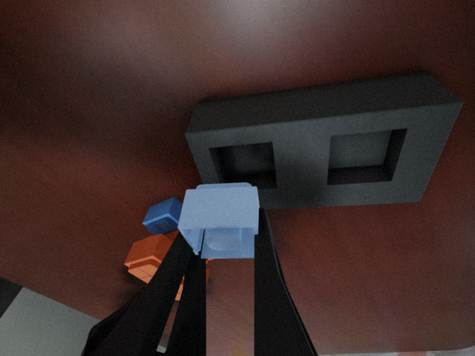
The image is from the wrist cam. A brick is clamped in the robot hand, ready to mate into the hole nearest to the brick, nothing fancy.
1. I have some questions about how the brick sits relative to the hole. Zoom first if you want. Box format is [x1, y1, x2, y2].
[110, 90, 290, 270]
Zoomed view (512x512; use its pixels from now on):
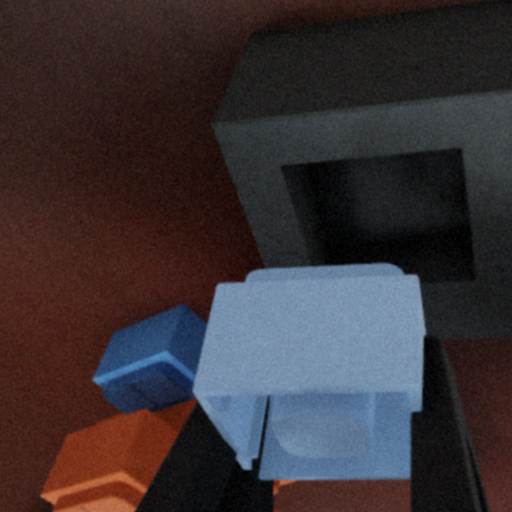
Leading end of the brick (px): [334, 311]
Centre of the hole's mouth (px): [383, 226]
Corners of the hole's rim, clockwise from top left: [279, 165], [461, 147], [476, 280], [319, 290]
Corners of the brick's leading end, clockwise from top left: [241, 267], [402, 259], [416, 349], [279, 353]
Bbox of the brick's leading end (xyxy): [241, 259, 416, 353]
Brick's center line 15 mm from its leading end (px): [327, 387]
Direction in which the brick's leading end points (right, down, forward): [0.05, -0.77, 0.64]
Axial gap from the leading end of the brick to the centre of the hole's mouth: 24 mm
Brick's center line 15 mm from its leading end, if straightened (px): [323, 380]
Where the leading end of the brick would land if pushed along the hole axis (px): [349, 223]

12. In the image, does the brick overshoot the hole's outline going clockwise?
Yes.

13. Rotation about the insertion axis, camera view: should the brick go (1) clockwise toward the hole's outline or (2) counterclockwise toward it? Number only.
2

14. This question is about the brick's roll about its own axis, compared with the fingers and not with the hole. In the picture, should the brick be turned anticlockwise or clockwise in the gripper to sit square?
anticlockwise

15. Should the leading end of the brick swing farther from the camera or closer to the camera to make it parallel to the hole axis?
Farther

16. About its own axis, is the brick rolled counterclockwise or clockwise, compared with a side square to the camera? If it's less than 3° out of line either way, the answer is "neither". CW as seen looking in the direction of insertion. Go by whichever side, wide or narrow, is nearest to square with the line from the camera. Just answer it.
Counterclockwise

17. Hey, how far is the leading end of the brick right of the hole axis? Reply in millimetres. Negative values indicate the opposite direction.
-7

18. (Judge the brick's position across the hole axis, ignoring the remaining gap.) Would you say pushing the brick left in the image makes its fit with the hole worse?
Yes

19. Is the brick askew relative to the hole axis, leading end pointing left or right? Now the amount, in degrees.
3° left

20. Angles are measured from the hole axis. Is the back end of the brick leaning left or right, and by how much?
Right, 3°
